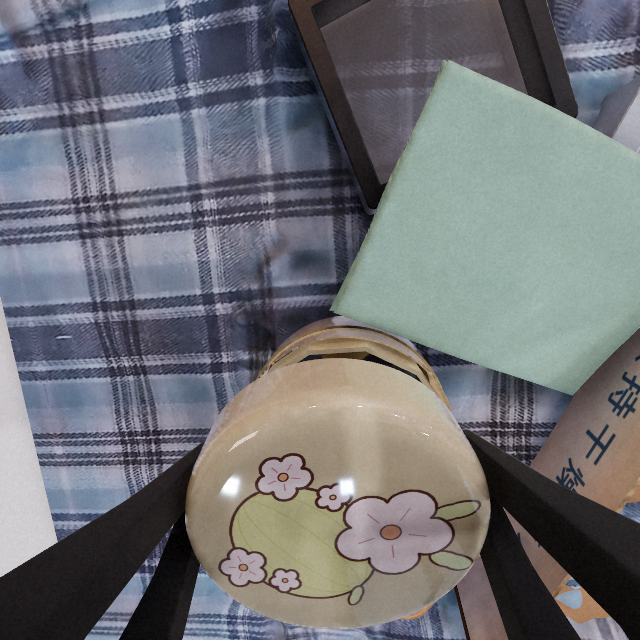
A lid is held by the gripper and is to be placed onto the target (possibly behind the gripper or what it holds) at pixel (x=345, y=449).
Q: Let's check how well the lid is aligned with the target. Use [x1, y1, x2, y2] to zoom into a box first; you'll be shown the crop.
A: [160, 270, 530, 640]
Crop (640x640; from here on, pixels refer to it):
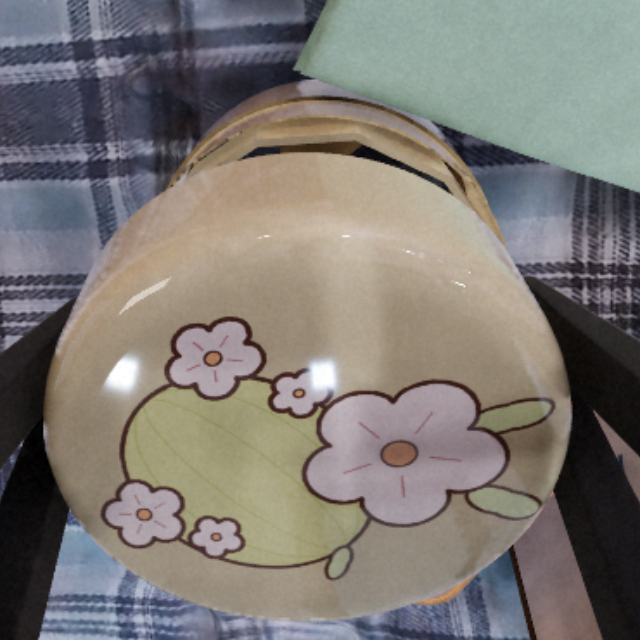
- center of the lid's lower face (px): (302, 357)
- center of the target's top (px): (320, 310)
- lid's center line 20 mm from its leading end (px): (308, 469)
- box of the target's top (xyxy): [141, 133, 509, 468]
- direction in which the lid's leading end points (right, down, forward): [0.00, -0.34, 0.94]
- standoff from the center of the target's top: 12.7 mm
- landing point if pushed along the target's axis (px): (305, 314)
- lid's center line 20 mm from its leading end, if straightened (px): (295, 450)

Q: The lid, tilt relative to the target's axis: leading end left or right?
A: left

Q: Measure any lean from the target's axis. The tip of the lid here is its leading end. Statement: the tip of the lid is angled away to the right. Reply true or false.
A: false

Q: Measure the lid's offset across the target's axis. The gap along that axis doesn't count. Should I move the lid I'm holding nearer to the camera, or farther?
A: I should move it nearer.

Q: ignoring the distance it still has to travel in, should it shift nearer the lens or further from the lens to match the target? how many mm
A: nearer the lens, 1.1 mm

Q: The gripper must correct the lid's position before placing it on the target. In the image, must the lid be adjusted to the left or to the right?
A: To the right

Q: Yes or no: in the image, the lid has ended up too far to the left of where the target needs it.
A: Yes

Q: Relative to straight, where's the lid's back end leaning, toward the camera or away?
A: It's leaning away from the camera.

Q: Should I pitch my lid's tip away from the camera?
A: Yes.
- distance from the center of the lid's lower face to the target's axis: 3.0 mm
